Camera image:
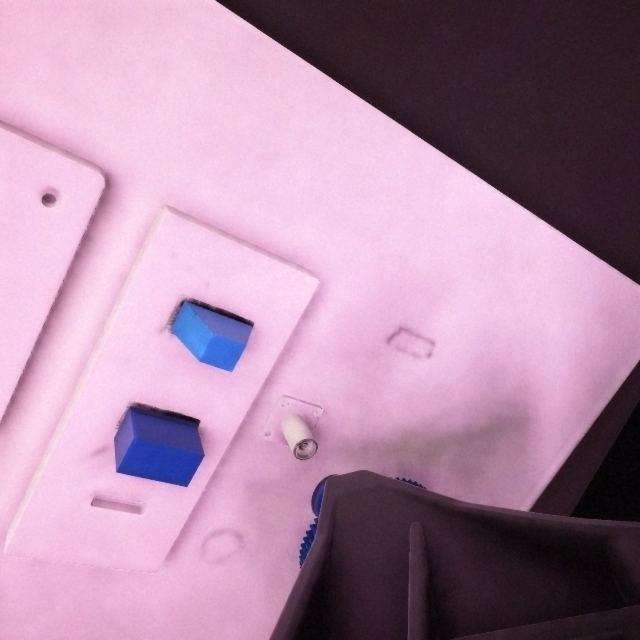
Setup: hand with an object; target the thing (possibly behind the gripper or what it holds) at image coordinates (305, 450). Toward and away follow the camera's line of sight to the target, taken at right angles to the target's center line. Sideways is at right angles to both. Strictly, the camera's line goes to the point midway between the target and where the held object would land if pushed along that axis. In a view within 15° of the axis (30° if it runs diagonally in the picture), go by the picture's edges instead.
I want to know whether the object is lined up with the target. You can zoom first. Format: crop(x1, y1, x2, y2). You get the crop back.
crop(250, 400, 370, 520)
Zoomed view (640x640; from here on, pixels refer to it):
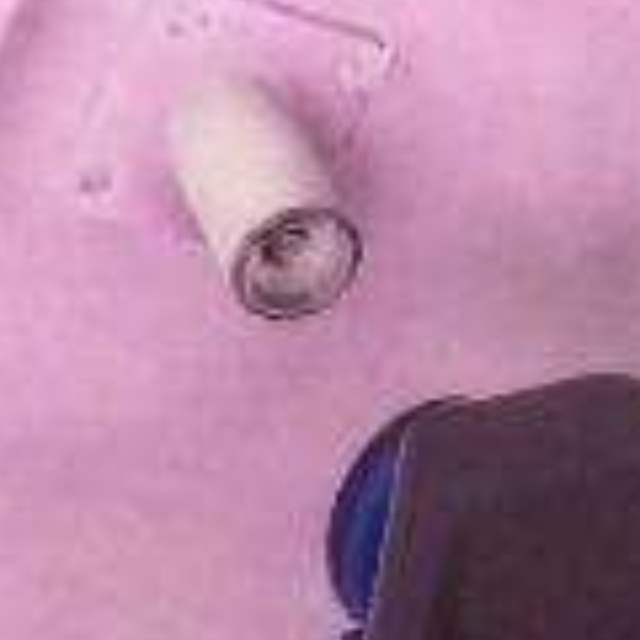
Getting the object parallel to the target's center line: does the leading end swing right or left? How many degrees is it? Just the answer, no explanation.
Right, 20°
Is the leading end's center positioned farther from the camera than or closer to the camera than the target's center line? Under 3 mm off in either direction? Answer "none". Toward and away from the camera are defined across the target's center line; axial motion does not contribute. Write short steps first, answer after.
Leading end at [425, 515], target at [298, 268]
Gap along the axis ≈ 21.7 mm
Pushed straight on, it lands at [298, 273]
Its miss has a component of 4.4 px farther from the camera
Scale that way ≈ 12.4 px/mm
Offset = 4.4 / 12.4 = 0.4 mm
Answer: none
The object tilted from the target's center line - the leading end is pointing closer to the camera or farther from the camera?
Farther
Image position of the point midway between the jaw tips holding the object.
[559, 499]
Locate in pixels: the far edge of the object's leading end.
[476, 599]
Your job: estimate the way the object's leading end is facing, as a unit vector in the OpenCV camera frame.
[-0.57, -0.12, 0.81]
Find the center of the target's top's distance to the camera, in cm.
19.1 cm
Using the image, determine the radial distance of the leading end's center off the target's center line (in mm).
0.4 mm
